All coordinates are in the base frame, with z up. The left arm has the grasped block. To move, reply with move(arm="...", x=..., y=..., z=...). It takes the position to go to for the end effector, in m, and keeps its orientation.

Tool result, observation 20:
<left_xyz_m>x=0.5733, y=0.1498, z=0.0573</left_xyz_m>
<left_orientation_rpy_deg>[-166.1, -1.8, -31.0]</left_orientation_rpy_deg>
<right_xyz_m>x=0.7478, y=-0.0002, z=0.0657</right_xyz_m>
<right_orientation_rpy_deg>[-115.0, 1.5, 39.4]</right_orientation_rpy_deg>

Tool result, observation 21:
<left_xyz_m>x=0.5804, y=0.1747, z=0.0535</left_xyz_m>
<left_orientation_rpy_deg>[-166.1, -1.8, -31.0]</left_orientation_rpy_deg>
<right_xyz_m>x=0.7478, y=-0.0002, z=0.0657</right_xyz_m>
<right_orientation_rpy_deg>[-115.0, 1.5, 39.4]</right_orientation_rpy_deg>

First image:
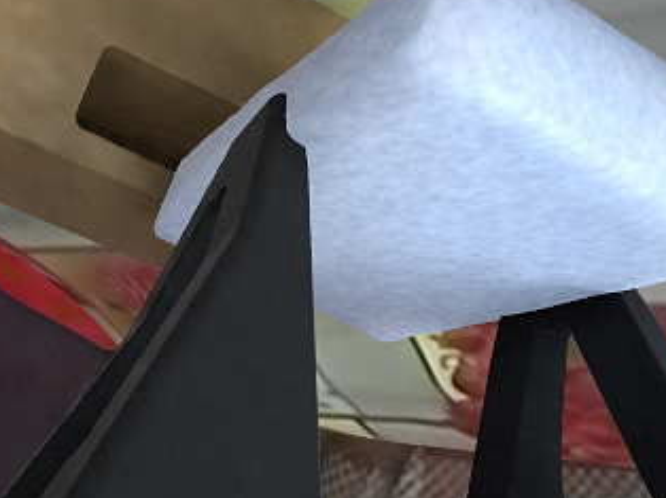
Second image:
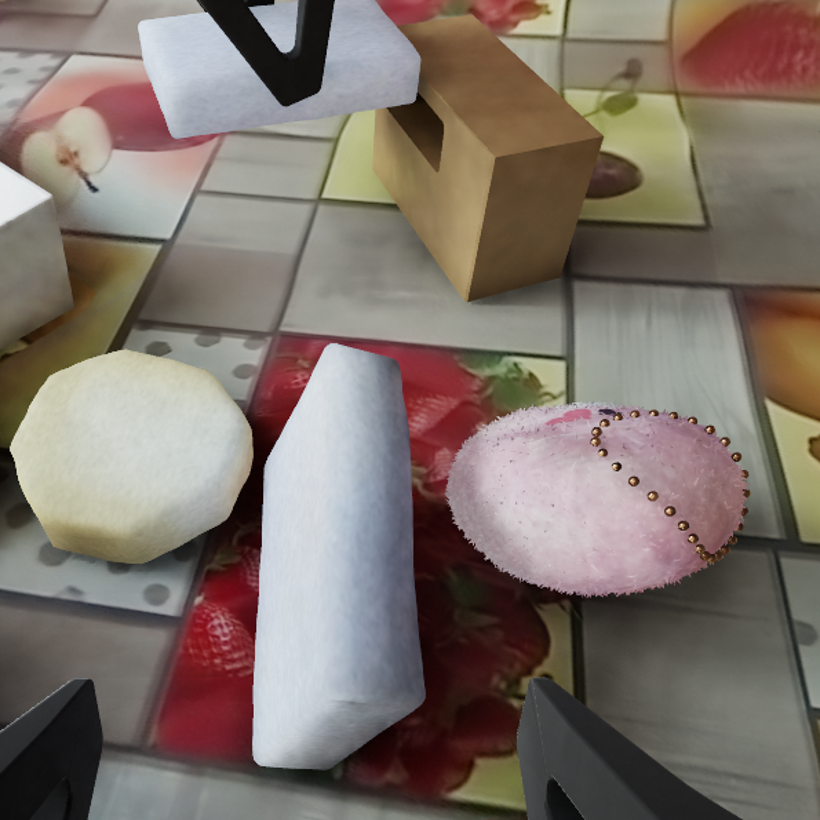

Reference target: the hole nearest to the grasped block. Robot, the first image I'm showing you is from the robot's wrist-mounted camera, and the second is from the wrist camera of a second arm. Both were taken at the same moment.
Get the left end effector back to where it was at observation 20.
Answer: move(arm="left", x=0.5733, y=0.1498, z=0.0573)
